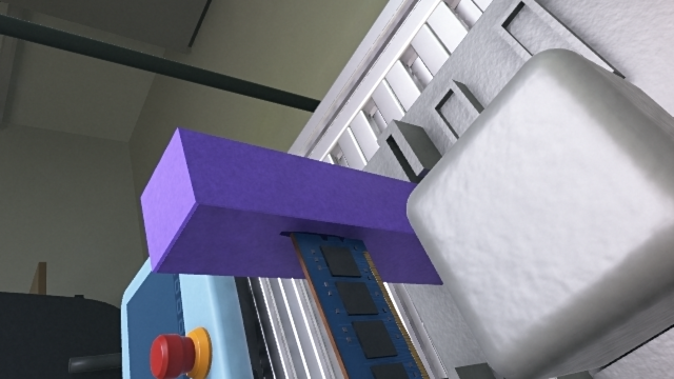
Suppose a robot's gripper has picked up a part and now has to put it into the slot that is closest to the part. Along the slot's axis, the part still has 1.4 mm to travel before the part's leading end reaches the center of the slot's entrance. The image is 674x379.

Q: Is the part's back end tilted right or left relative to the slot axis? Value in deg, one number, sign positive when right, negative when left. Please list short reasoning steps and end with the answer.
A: Leading end at (328, 237)
30 mm back along its center line: (363, 317)
If it were straight, that would be at (362, 317)
The difference has a component of 0.9 px right
At about 3.39 px/mm, that's 0.9 / 3.39 = 0.3 mm
Its back end leans asin(0.3 / 30) = 1° that way, so its leading end points left
Final answer: +1
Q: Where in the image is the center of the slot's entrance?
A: (319, 237)
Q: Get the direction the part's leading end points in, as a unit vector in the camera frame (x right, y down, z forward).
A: [-0.35, -0.73, 0.59]
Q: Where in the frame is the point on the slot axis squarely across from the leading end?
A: (320, 240)
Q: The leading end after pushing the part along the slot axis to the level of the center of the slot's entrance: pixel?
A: (326, 234)
